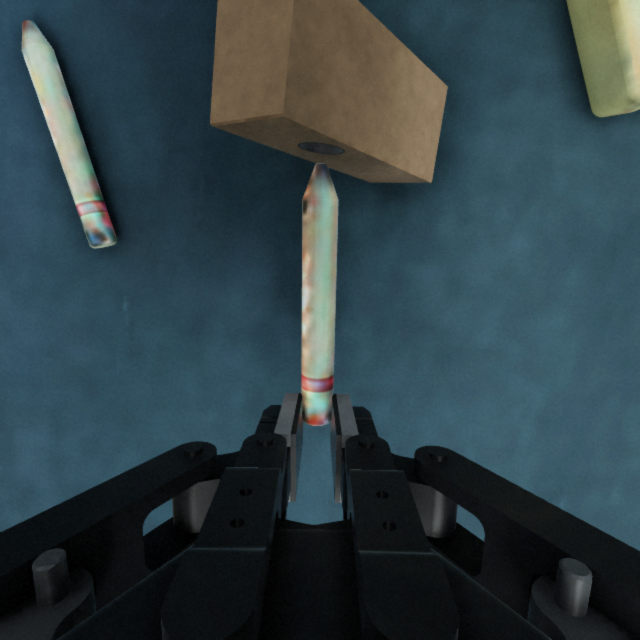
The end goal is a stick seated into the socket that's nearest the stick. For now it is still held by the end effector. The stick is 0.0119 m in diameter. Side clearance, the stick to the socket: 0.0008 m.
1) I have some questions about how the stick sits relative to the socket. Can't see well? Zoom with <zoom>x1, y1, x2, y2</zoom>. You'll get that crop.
<zoom>230, 90, 450, 310</zoom>
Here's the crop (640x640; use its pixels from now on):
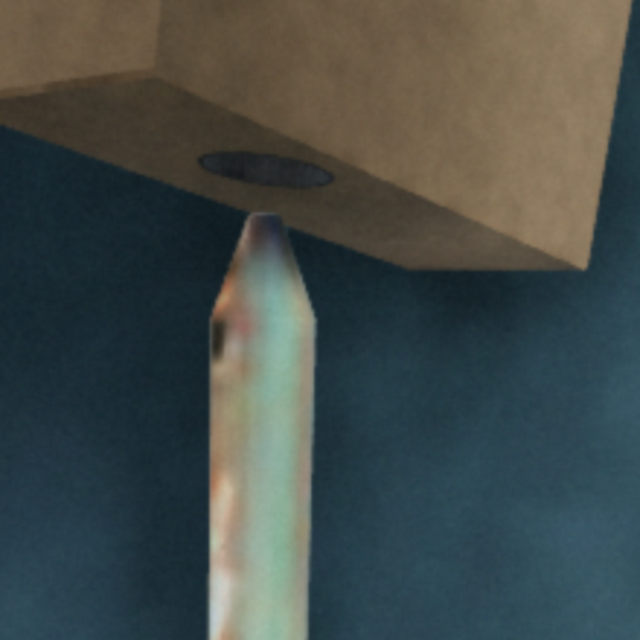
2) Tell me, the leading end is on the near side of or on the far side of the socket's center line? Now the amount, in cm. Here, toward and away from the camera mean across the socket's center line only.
Far side, 0.26 cm
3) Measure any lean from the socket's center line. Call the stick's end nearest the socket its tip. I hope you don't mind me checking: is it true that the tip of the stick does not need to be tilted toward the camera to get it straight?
Yes
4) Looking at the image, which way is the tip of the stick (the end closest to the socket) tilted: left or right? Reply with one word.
left
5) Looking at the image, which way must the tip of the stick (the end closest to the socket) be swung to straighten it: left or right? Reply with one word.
right
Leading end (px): [264, 213]
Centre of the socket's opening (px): [265, 170]
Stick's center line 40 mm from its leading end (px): [259, 569]
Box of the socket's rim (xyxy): [203, 153, 328, 186]
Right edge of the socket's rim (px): [328, 178]
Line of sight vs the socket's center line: 78.0°
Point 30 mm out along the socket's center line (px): [234, 449]
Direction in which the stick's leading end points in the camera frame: [0.02, -0.97, -0.25]
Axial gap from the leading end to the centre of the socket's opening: 0.39 cm
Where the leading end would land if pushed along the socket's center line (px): [269, 176]
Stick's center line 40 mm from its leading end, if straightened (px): [224, 569]
